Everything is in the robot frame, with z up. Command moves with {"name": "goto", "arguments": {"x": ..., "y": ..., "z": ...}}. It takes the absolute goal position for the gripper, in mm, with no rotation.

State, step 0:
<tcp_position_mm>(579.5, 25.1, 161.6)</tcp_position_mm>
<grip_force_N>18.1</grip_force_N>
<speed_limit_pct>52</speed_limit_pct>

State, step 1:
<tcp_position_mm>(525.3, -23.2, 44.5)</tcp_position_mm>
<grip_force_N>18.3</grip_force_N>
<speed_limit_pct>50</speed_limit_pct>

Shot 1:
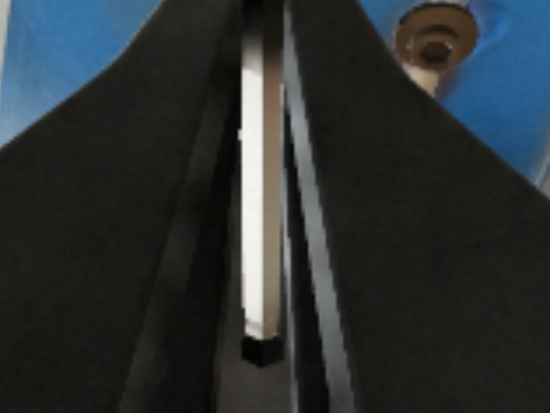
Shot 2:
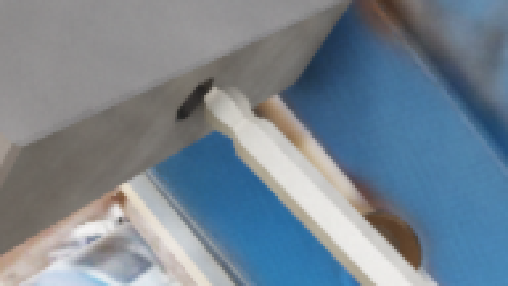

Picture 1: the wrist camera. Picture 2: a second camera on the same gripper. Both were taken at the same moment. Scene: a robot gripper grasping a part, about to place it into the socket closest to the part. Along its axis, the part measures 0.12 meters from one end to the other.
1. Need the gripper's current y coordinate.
-23.2 mm
